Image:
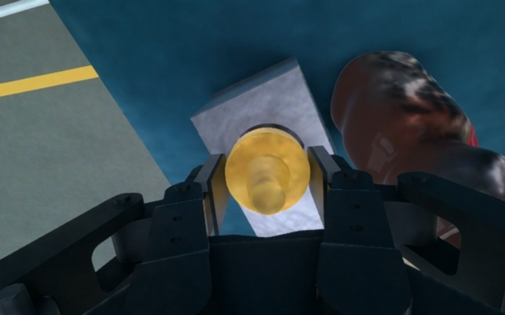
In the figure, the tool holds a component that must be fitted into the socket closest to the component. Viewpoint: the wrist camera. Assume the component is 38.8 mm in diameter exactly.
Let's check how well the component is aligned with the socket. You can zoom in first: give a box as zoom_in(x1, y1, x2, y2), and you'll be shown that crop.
zoom_in(190, 80, 360, 250)
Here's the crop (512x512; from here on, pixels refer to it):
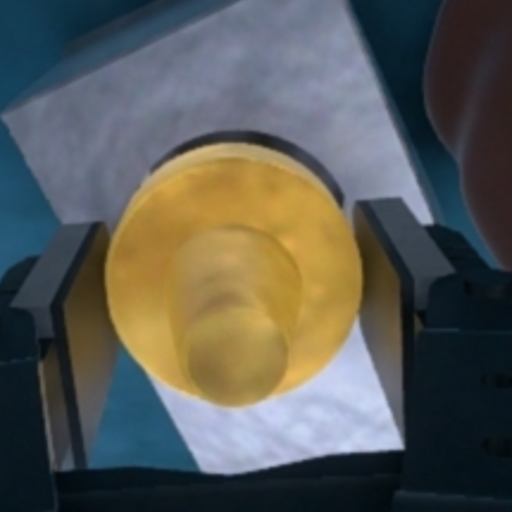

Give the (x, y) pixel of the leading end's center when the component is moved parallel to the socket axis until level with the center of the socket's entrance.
(235, 238)

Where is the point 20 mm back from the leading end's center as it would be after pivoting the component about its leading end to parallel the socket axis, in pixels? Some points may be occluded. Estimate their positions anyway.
(223, 311)

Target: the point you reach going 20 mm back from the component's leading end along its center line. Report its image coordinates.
(232, 294)

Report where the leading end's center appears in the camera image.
(232, 256)

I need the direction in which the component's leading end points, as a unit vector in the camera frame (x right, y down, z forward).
[0.04, -0.25, 0.97]

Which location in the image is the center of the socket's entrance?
(238, 239)

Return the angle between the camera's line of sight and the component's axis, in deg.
16

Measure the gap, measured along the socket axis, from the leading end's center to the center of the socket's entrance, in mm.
7.7

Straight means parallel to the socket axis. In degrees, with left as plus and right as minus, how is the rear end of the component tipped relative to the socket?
-3°

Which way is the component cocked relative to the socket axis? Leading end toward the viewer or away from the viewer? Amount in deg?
8° away

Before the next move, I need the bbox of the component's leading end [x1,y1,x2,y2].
[118, 142, 348, 363]

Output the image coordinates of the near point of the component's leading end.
(249, 143)

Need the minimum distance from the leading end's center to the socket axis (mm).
0.6
